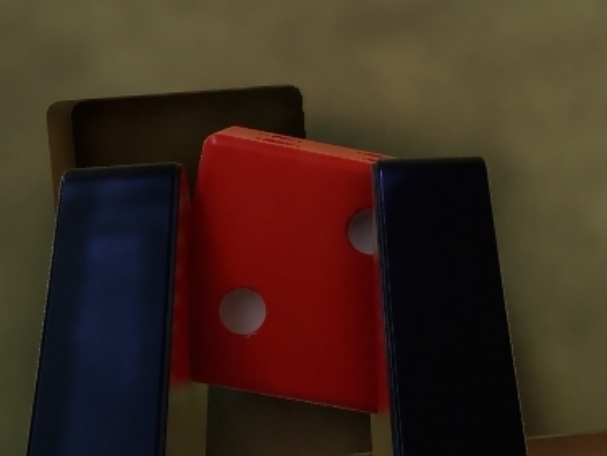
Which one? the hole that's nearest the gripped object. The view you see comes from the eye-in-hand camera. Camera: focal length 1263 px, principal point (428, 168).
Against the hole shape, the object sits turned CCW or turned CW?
CW
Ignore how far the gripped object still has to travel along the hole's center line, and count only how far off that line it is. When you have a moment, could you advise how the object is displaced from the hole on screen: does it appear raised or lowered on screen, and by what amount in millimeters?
Lowered, 2 mm
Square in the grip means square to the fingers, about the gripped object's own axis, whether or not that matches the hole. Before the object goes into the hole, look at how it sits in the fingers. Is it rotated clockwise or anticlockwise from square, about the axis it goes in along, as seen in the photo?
It's rotated clockwise from square.
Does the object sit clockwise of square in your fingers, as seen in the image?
Yes
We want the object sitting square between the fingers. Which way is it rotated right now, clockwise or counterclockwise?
Right now it's rotated clockwise, by 12°.
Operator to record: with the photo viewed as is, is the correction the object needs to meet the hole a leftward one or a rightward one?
Leftward
